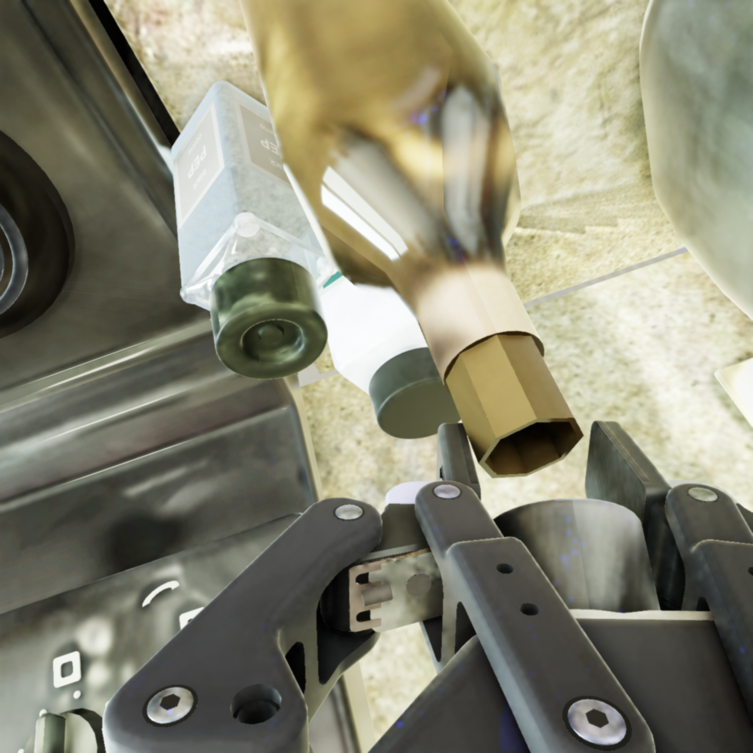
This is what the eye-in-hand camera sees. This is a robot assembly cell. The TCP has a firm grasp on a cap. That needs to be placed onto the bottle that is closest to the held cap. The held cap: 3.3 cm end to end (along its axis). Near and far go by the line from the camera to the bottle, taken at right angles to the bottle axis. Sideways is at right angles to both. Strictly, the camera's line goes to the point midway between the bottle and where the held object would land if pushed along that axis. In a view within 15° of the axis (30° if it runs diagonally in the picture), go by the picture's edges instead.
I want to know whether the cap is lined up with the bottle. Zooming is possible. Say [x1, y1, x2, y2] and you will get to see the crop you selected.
[310, 290, 680, 660]
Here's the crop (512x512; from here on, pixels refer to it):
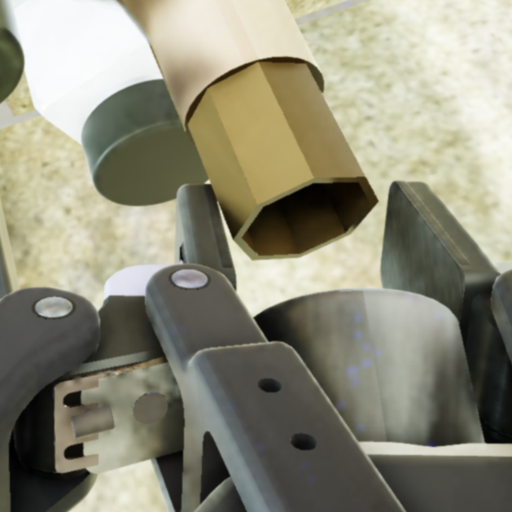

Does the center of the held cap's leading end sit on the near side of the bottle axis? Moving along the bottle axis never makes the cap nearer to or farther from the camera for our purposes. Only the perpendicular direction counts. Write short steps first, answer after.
Leading end at (345, 326), bottle at (306, 220)
Gap along the axis ≈ 22.1 mm
Pushed straight on, it lands at (290, 204)
Its miss has a component of 21.2 px to the near side
Scale that way ≈ 2.86 px/mm
Offset = 21.2 / 2.86 = 7.4 mm
Answer: yes

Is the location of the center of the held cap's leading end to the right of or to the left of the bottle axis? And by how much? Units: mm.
1.3 mm left

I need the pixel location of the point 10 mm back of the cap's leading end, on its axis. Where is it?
(355, 394)

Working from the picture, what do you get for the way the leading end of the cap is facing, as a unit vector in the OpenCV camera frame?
[0.02, -0.83, 0.56]

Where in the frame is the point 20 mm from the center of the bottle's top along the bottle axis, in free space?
(355, 327)

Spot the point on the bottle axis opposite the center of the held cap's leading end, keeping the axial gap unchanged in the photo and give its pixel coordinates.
(361, 339)
